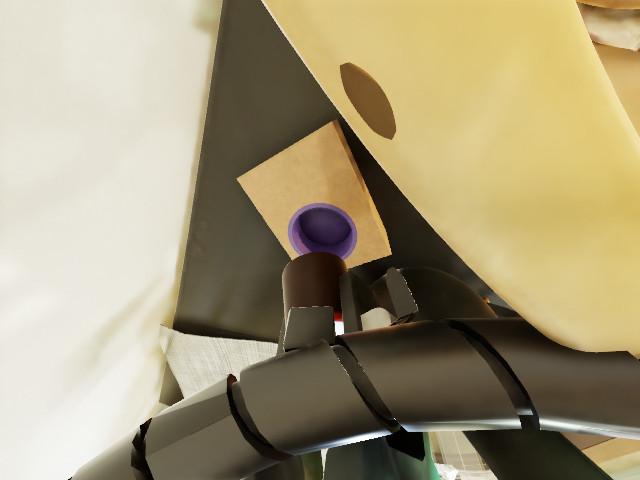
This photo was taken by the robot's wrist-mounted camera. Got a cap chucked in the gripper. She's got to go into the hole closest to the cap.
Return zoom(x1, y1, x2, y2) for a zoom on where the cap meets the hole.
zoom(250, 150, 430, 330)
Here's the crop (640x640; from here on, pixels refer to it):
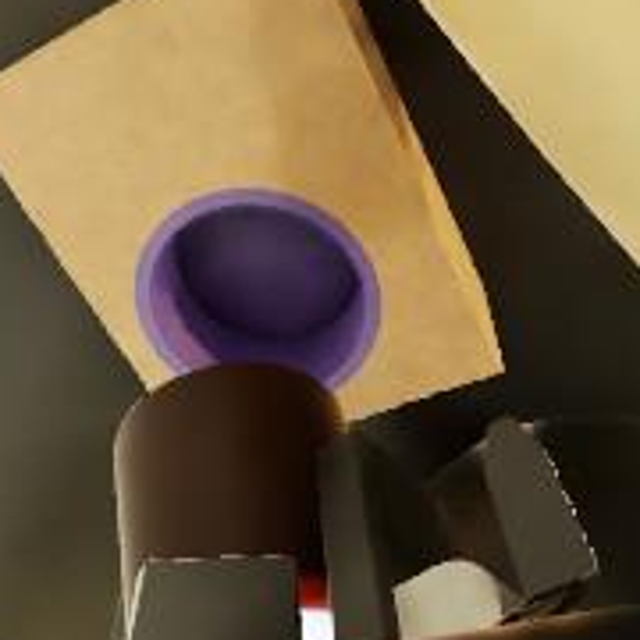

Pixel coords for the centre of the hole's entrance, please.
[255, 307]

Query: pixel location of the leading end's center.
[231, 443]

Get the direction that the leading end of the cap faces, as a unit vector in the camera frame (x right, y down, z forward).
[-0.16, -0.65, 0.74]

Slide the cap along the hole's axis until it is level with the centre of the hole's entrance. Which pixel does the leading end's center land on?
[258, 339]

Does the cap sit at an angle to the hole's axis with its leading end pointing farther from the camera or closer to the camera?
Closer

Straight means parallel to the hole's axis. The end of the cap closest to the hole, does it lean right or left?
It leans left.

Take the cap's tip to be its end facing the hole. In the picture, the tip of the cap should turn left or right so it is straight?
right

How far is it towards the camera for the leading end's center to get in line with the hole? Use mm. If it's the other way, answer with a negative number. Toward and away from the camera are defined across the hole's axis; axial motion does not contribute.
+7

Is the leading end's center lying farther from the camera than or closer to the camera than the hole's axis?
Farther
